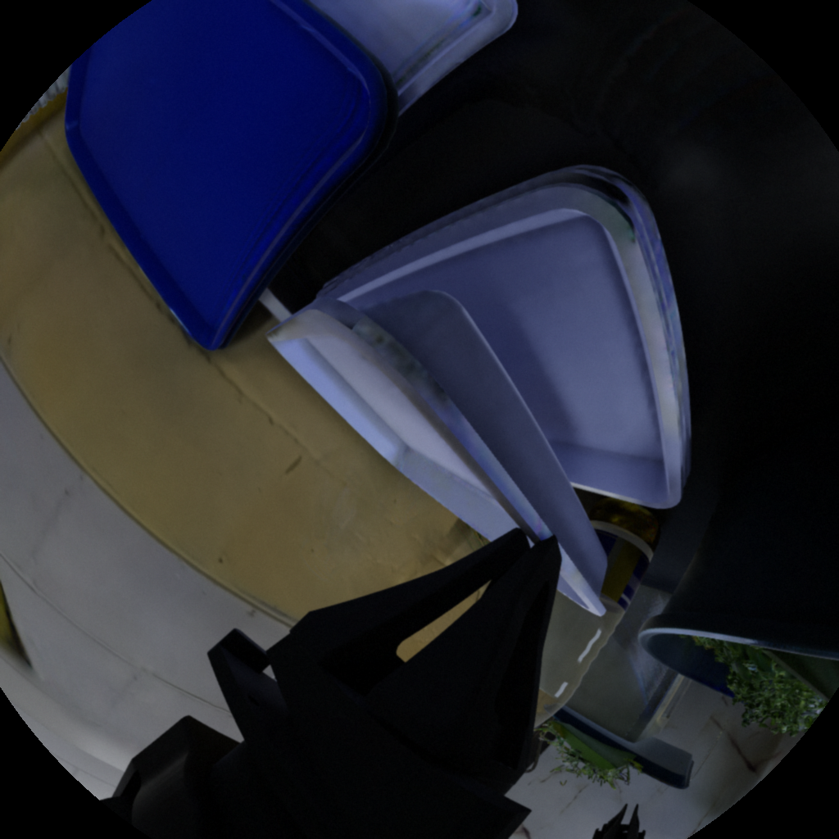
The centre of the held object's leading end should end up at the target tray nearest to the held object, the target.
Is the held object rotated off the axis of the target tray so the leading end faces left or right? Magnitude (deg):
right, 3 deg
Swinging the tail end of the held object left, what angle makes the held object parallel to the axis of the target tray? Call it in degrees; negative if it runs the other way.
-3
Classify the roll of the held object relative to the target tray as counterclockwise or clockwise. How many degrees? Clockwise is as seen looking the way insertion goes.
counterclockwise, 1 deg
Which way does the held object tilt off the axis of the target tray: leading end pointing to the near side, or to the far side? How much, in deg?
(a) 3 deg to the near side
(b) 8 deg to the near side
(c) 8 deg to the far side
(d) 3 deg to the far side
b
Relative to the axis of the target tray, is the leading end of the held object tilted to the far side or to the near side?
near side
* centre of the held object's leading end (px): (418, 415)
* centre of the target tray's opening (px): (467, 387)
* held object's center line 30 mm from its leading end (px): (390, 446)
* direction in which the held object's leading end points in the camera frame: [0.66, -0.72, 0.19]
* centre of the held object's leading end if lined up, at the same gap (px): (435, 428)
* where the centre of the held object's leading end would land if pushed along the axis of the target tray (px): (451, 376)
